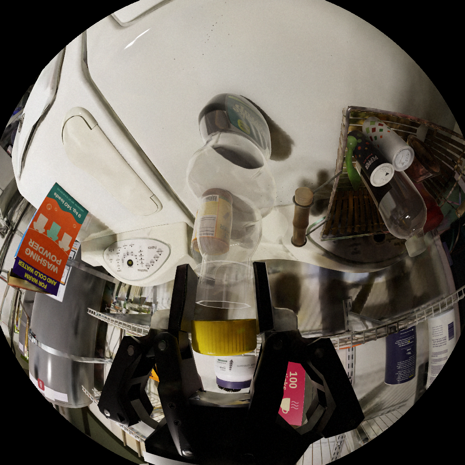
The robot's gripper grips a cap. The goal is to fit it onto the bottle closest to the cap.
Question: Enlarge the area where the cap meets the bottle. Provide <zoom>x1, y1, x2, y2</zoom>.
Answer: <zoom>170, 260, 270, 360</zoom>
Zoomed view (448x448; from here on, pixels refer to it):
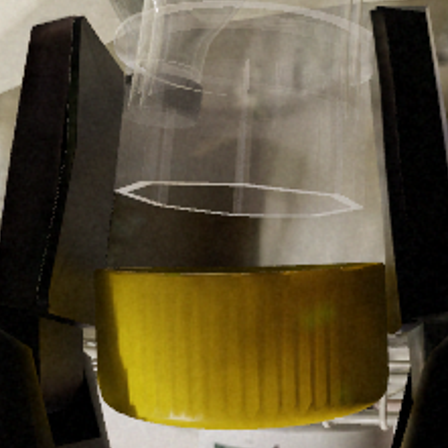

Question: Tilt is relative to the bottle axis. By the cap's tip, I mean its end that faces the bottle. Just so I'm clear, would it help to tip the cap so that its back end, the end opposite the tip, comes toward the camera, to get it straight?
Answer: Yes

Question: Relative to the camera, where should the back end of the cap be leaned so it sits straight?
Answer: Toward the camera

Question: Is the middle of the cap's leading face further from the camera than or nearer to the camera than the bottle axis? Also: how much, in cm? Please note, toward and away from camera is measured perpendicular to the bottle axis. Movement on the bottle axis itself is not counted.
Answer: Further, 0.5 cm

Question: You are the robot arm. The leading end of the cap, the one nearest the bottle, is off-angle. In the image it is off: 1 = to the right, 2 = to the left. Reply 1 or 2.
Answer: 2

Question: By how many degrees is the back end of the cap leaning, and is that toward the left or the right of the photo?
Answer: 5°, toward the right.
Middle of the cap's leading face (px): x=239, y=269
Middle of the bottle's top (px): x=239, y=202
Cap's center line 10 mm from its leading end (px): x=242, y=348
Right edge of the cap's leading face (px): x=382, y=261
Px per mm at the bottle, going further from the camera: 1.0
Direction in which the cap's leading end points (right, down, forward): [-0.04, -0.88, 0.46]
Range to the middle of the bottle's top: 9.2 cm
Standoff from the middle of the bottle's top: 0.8 cm
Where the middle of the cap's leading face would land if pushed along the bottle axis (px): x=243, y=207
